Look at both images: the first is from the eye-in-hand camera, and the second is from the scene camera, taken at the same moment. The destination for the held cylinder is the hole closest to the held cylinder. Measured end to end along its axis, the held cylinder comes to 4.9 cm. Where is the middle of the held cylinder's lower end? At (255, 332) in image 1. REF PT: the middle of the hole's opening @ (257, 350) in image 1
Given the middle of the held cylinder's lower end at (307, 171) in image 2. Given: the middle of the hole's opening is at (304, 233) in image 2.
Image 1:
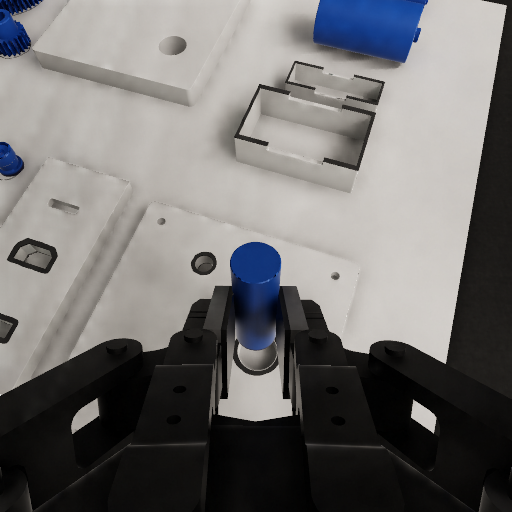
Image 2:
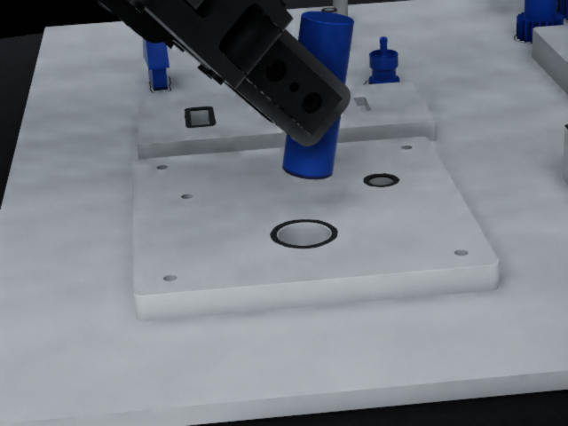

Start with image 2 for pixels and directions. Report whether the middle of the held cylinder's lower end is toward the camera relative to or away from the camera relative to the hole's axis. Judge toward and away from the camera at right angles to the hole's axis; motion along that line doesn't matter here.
Away
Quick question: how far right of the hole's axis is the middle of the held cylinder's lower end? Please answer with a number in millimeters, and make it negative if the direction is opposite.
2
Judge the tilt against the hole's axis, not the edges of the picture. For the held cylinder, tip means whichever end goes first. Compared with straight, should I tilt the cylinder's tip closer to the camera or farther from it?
Farther from the camera.
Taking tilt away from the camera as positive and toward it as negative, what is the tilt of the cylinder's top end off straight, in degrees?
+4°
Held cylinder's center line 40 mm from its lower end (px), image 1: (255, 277)
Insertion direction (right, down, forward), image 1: [0.01, 0.43, 0.90]
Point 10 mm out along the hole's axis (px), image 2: (302, 204)
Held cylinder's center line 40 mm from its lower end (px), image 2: (323, 46)
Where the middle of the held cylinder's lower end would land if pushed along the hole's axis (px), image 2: (309, 231)
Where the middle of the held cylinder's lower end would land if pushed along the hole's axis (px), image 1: (256, 345)
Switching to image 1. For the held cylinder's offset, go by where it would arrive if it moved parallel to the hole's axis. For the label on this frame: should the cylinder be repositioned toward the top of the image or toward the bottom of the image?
Bottom
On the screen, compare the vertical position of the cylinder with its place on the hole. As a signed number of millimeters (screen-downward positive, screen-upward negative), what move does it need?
+2 mm
